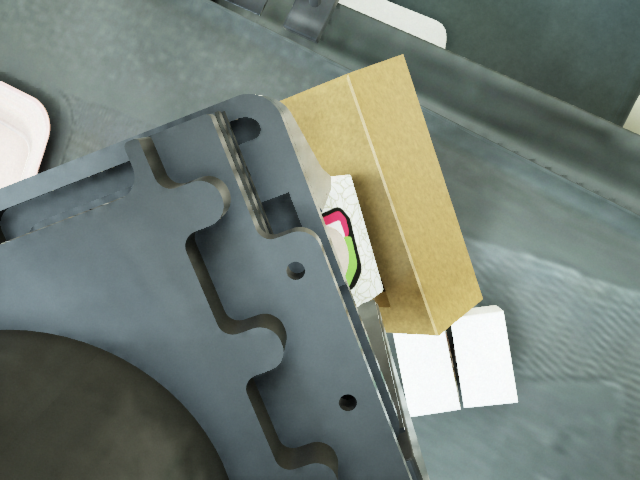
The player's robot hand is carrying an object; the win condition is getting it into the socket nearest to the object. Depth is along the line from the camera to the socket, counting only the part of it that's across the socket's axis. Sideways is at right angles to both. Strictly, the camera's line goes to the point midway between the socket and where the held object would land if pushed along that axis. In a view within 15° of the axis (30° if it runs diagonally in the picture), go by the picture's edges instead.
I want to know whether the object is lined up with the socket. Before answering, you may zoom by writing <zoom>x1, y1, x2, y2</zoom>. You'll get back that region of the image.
<zoom>230, 90, 500, 360</zoom>
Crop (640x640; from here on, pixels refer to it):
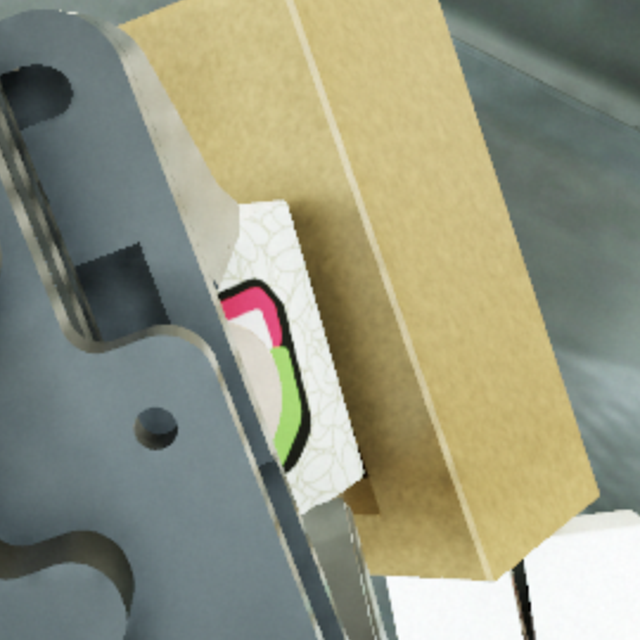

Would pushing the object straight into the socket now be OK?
No. Roll the object 5° anticlockwise, as seen from its back end. Move the object 5.3 mm toward the bottom of the picture and 7.5 mm away from the viewer. Then slide it straight in.

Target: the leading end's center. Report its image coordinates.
(266,340)

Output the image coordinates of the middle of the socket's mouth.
(273,384)

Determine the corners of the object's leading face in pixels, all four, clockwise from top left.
(170,209), (285,197), (365,475), (249,466)

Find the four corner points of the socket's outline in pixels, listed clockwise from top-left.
(168,259), (284,236), (384,515), (263,513)

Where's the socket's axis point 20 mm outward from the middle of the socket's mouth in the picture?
(166,448)

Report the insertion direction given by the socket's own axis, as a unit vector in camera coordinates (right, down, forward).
[0.69, -0.39, 0.60]

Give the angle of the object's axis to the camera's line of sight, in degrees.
50°

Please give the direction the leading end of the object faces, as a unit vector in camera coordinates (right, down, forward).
[0.68, -0.39, 0.62]

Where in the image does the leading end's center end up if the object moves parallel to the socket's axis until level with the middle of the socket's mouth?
(284,330)

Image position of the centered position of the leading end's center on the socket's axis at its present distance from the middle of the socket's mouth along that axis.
(256,394)
